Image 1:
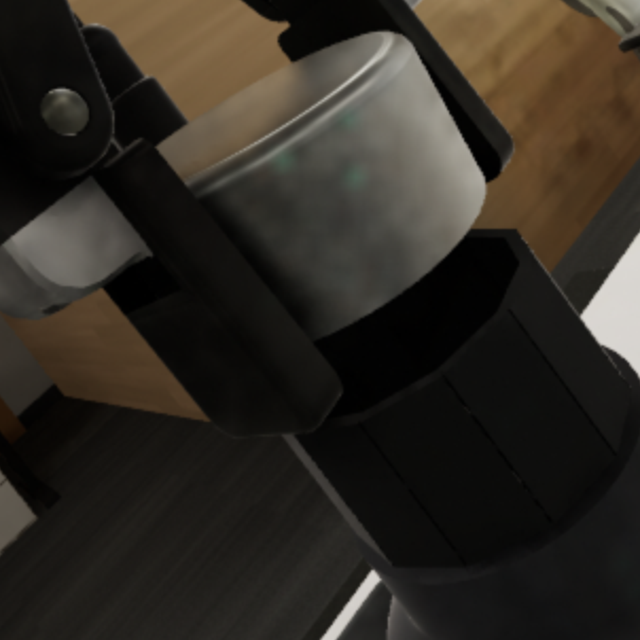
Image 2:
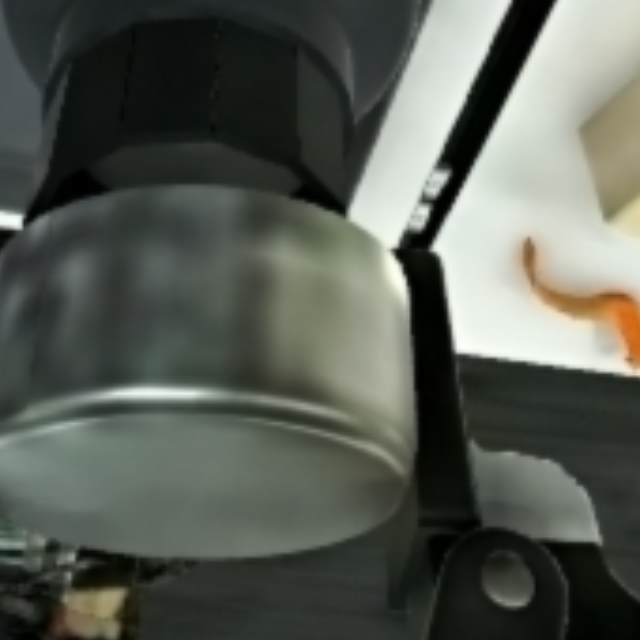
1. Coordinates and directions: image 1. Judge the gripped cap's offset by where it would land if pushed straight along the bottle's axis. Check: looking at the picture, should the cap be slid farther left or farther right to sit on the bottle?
Farther right
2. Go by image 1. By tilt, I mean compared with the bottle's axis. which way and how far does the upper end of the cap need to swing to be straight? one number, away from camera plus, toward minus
+6°
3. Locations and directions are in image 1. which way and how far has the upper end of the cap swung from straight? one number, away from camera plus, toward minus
-6°
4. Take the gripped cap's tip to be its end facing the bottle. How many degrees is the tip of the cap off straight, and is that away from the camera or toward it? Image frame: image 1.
6°, away from the camera
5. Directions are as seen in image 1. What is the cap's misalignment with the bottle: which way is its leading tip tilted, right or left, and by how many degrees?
Left, 6 degrees
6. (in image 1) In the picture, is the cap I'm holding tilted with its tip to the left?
Yes
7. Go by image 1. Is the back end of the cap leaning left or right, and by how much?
Right, 6°
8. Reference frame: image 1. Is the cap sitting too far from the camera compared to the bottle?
Yes
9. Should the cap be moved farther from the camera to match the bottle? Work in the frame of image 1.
No
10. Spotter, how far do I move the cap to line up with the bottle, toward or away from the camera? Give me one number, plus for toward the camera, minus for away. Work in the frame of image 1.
+5.5 mm
